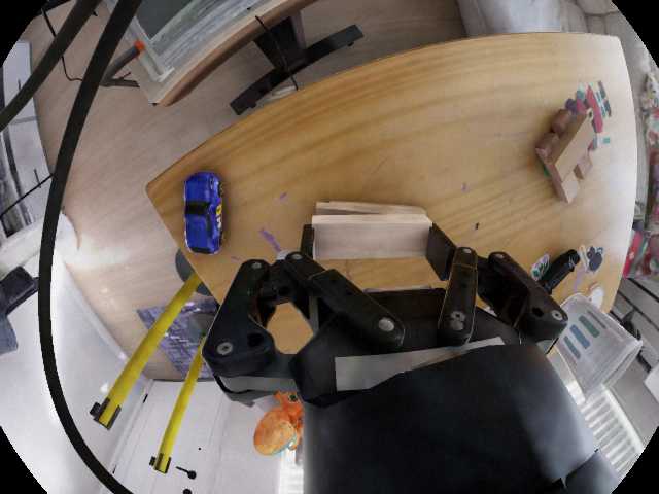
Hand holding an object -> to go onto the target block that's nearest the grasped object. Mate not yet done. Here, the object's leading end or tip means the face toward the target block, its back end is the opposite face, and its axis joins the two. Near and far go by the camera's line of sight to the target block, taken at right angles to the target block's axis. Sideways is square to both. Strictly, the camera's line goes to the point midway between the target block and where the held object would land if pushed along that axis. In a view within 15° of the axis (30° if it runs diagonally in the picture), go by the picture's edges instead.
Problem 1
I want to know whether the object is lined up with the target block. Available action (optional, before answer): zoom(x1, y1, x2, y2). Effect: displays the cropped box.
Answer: zoom(230, 120, 460, 350)
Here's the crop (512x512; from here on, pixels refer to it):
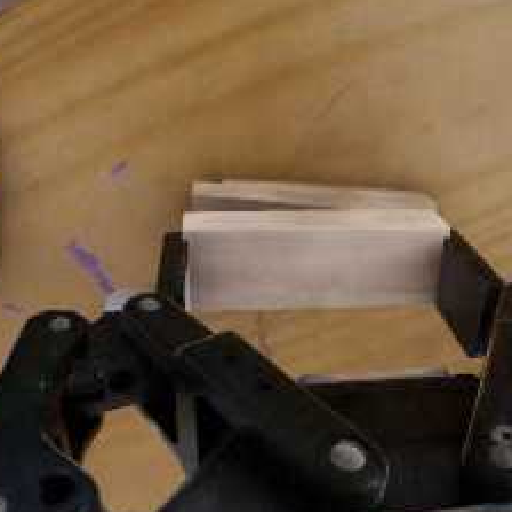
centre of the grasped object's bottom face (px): [310, 248]
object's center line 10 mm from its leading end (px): [316, 262]
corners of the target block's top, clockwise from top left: [191, 192], [426, 217], [409, 286], [185, 267]
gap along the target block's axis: 0.0100 m
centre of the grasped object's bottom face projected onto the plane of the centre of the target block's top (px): [305, 236]
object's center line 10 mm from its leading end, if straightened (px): [316, 262]
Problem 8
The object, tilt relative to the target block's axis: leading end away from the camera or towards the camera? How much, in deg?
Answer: 1.6° towards
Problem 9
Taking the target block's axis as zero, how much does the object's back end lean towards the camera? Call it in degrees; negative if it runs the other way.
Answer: -1.6
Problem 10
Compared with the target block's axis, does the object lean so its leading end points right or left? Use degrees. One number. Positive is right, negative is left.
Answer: -0.1
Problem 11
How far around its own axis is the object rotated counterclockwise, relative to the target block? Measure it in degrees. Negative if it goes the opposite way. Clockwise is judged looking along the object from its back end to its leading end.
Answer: 6.4
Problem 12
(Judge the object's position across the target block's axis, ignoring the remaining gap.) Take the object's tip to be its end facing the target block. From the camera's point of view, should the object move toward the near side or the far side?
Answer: Toward the far side.
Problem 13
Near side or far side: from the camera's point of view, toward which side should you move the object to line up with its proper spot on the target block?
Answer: Far side
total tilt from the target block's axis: 1.6°
